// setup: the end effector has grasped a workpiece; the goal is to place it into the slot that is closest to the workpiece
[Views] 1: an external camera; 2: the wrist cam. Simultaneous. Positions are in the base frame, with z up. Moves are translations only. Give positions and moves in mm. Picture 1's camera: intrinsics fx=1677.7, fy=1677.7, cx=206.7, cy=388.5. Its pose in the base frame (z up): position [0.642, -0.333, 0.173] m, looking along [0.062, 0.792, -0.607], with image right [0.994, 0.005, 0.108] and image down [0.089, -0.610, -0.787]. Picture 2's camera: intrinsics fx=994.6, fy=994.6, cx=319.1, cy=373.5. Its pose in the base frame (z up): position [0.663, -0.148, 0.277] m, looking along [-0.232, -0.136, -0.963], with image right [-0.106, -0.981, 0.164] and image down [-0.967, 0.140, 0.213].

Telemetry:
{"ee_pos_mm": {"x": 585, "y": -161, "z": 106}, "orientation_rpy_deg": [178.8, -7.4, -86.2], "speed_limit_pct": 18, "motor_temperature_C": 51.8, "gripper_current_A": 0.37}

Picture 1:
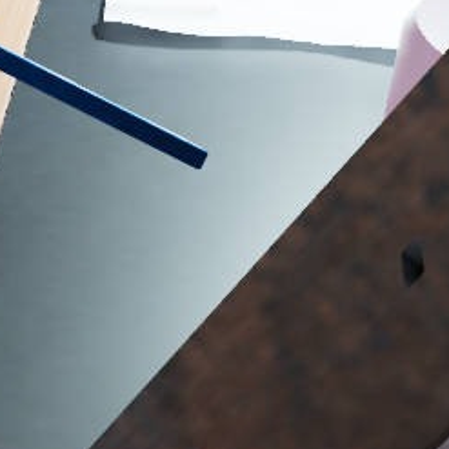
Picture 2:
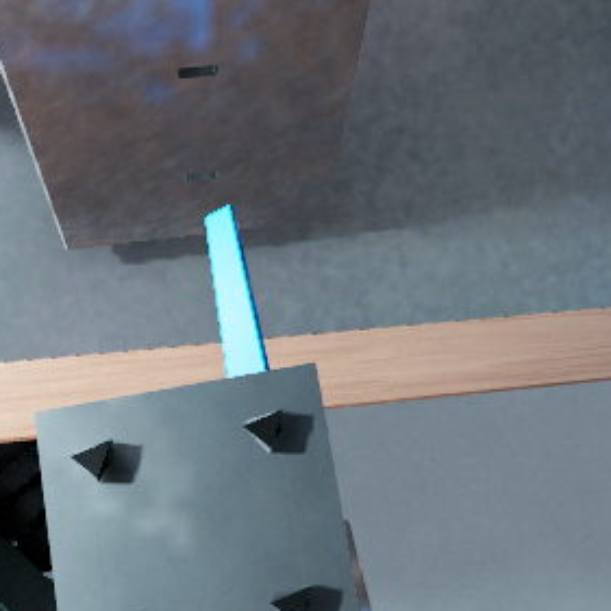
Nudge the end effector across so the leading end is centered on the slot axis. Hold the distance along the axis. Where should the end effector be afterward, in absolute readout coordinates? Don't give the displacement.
{"x": 587, "y": -161, "z": 109}

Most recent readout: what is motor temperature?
51.8 C
